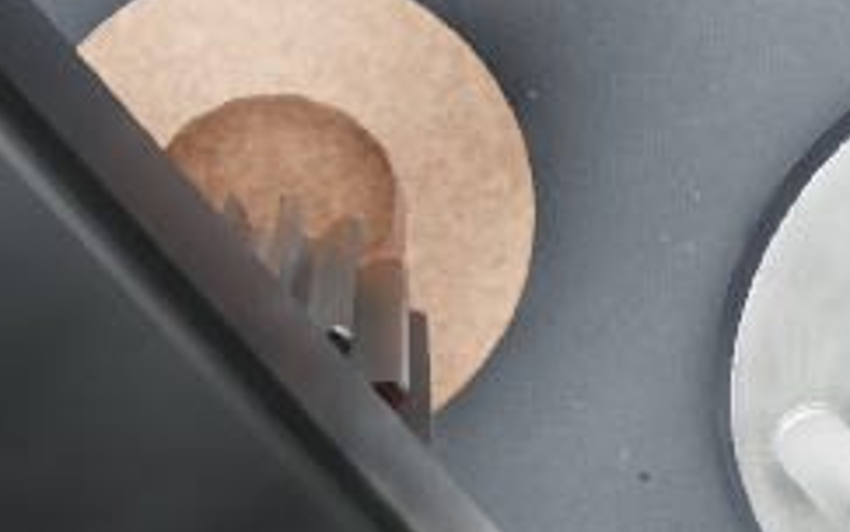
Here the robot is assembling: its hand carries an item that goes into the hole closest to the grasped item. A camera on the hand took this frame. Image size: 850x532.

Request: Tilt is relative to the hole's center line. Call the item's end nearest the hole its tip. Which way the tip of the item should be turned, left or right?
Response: It should be turned to the left.
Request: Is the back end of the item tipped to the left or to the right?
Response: left
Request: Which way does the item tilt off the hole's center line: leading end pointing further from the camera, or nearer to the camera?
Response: Nearer
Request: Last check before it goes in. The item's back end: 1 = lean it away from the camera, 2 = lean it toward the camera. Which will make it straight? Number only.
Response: 2
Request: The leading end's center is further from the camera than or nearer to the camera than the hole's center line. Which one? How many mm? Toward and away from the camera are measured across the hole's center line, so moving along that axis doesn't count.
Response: 4.2 mm further
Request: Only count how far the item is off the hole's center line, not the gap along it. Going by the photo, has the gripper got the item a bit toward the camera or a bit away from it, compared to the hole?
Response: A bit away from the camera, 4.2 mm.
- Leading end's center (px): (268, 332)
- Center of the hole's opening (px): (273, 225)
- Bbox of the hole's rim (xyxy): [138, 93, 407, 351]
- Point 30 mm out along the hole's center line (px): (276, 299)
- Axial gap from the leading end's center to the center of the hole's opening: 31.0 mm
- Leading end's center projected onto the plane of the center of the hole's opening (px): (267, 250)
